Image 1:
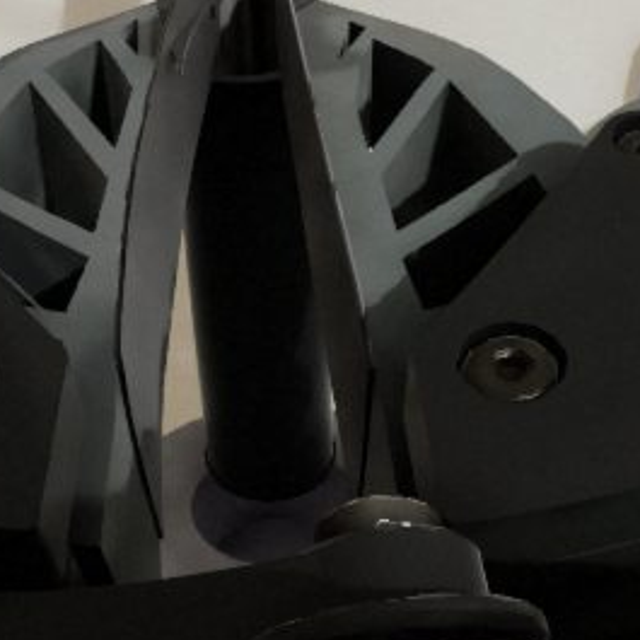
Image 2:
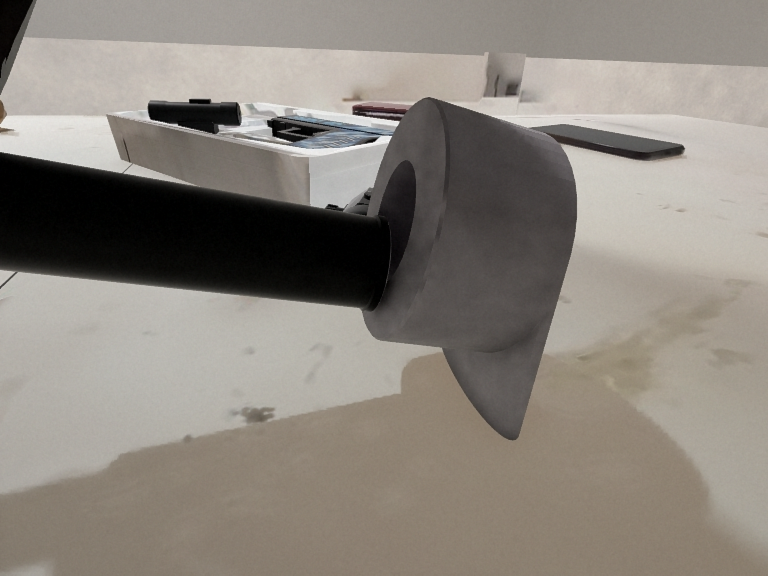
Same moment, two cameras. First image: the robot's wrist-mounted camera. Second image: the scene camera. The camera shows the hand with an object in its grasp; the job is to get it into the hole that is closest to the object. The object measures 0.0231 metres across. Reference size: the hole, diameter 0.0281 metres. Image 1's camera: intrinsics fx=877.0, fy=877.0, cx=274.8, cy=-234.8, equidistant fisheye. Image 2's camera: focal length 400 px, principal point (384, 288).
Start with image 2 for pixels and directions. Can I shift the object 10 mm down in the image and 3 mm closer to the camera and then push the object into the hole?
Not yet. That move goes the wrong way. Shift the object 10 mm up in the image and 3 mm closer to the camera. Then push it straight in.
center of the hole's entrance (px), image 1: (274, 503)
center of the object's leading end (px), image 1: (270, 458)
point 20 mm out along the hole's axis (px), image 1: (270, 430)
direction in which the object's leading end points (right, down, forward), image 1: [0.04, 1.00, 0.02]
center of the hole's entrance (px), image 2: (391, 222)
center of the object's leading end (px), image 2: (376, 264)
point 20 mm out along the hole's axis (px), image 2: (305, 204)
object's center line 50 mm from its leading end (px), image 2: (144, 231)
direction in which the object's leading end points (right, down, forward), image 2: [0.95, 0.12, 0.28]
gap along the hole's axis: 1 mm
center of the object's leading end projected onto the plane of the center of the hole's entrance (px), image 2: (379, 264)
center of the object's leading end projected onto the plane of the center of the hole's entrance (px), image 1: (270, 460)
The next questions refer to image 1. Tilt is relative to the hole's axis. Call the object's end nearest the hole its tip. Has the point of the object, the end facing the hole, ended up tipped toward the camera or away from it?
Toward the camera
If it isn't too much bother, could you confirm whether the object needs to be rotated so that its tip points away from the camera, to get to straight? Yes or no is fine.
Yes
